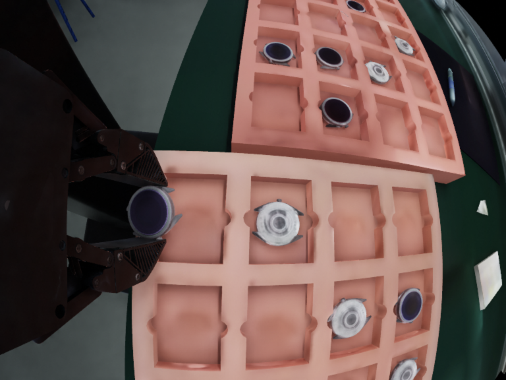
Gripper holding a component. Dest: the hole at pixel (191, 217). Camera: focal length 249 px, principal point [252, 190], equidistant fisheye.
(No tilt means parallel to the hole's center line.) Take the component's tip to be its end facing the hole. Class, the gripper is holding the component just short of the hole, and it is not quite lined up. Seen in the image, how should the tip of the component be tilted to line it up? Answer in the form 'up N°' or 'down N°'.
down 9.0°
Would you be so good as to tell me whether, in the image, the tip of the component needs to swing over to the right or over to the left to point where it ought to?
It needs to swing 14.4° over to the left.
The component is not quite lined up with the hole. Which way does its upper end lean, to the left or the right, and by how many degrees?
To the left, 14.4°
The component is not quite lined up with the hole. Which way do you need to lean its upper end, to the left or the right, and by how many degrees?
To the right, 14.4°
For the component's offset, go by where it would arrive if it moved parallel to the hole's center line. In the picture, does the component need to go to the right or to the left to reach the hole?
It needs to go to the right.
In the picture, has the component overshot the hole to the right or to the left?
It has overshot to the left.
